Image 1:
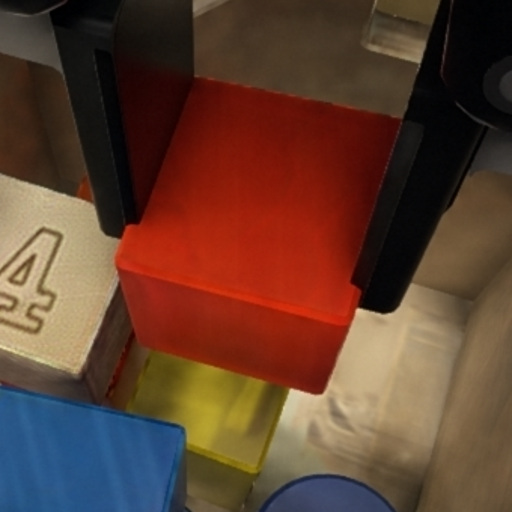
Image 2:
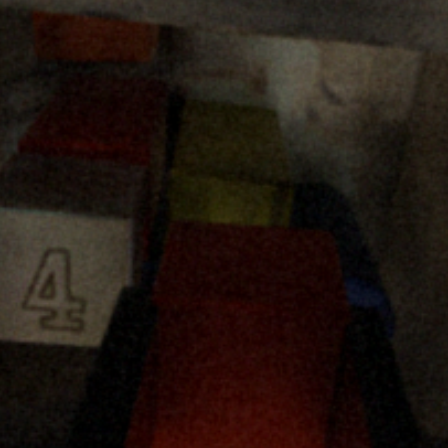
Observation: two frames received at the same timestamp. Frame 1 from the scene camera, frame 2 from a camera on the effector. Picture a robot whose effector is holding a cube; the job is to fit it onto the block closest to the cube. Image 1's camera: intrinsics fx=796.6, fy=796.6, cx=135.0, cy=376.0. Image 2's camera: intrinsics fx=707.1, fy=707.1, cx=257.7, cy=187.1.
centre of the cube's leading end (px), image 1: (254, 287)
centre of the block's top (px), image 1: (214, 381)
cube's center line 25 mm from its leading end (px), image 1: (261, 199)
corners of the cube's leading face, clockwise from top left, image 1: (193, 186), (371, 228), (323, 399), (135, 346)
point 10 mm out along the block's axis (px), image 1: (216, 365)
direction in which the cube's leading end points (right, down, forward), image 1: [0.11, 0.32, 0.94]
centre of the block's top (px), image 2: (226, 233)
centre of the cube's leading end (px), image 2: (247, 293)
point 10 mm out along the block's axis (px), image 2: (226, 254)
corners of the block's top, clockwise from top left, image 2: (169, 170), (296, 183), (278, 290), (160, 280)
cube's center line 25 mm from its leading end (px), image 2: (243, 381)
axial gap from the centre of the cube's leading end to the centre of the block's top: 34.7 mm
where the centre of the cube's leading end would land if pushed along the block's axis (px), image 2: (243, 211)
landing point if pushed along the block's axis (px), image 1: (240, 359)
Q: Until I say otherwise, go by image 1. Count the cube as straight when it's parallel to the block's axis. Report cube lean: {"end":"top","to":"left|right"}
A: {"end":"top","to":"left"}
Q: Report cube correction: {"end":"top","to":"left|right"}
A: {"end":"top","to":"right"}
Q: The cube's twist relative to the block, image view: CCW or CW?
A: CCW
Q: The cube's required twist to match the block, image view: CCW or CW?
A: CW
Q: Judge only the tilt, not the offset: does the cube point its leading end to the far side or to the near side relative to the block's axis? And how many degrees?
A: near side, 1 degree
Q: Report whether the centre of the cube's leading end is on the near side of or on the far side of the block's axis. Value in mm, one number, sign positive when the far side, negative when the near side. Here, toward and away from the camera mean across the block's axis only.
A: 5.1
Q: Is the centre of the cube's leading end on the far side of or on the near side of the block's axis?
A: far side
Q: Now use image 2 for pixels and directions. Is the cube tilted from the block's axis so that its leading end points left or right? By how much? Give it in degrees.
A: right, 3 degrees
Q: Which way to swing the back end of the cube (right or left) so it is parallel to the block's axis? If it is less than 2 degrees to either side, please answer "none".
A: right
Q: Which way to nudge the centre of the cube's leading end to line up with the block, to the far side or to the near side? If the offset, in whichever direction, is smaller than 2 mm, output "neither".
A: far side
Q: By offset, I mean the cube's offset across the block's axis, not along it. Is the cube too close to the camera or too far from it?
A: Too close
